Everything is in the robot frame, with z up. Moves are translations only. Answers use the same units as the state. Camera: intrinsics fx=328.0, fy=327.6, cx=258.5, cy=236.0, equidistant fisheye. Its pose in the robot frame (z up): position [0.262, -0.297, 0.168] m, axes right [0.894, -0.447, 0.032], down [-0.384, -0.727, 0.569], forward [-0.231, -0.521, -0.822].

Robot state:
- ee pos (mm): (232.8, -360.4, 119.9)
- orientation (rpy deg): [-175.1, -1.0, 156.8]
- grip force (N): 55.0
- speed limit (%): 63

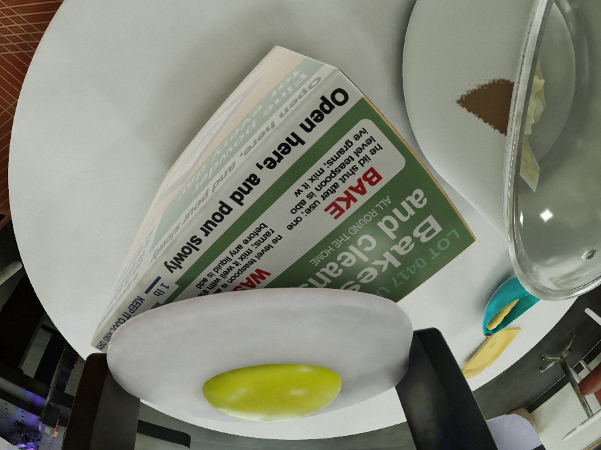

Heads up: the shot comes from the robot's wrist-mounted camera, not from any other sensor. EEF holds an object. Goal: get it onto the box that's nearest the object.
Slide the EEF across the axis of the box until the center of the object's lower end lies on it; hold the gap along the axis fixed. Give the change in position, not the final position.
(4.5, 12.7, 0.0)
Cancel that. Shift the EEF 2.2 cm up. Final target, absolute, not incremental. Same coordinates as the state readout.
(232.8, -360.4, 141.9)
